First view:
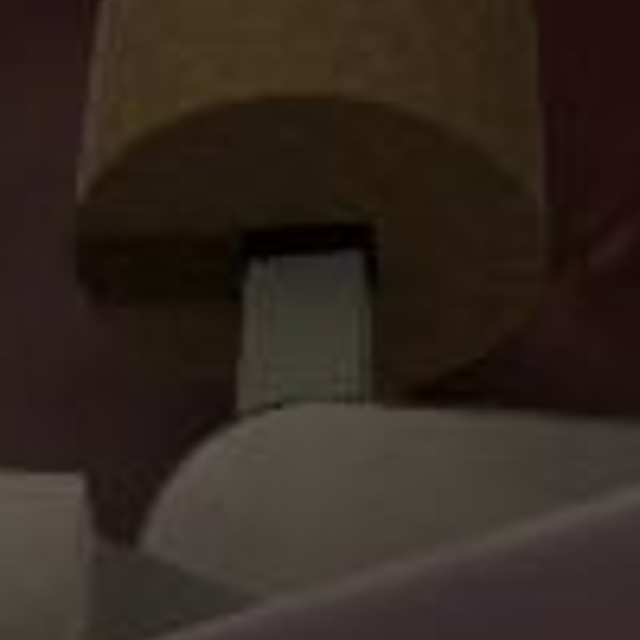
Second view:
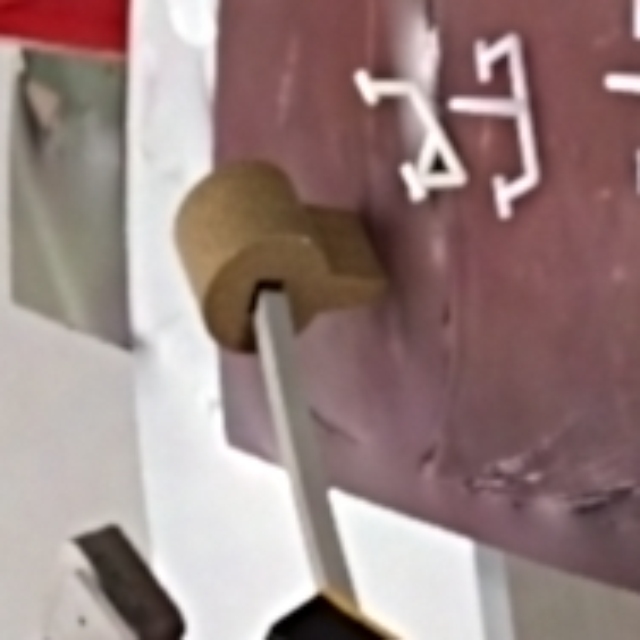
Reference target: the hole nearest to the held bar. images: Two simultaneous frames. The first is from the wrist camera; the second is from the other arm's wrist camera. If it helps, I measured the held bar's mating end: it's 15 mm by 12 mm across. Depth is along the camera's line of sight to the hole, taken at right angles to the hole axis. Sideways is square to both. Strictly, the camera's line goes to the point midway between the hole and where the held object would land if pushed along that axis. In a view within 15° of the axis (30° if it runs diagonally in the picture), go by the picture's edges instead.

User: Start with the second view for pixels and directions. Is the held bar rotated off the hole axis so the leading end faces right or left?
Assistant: Right

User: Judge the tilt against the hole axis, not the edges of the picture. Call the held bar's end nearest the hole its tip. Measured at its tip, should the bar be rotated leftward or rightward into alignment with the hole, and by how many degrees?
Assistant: Leftward, 11°

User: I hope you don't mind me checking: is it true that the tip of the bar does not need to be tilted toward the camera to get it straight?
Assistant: No

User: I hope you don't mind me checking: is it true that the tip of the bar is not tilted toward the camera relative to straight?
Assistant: Yes

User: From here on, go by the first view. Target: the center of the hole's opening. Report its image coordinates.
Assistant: (309, 260)

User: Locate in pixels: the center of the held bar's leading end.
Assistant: (310, 290)

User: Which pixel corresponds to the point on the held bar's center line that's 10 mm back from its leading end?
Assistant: (308, 336)

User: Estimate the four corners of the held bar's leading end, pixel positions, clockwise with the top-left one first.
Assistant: (247, 259), (361, 247), (373, 320), (261, 332)

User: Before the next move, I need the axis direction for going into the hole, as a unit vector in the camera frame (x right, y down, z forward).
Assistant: [-0.04, -0.80, 0.59]

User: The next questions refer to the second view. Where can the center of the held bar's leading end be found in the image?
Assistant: (270, 305)

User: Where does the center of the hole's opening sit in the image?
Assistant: (266, 296)

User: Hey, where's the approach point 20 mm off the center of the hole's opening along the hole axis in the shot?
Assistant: (282, 334)

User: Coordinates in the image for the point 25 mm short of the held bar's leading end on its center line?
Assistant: (279, 351)

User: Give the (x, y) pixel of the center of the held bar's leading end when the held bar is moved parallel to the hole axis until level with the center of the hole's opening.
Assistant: (266, 296)

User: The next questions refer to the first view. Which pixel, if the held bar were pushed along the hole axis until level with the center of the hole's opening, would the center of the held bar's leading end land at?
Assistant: (311, 259)
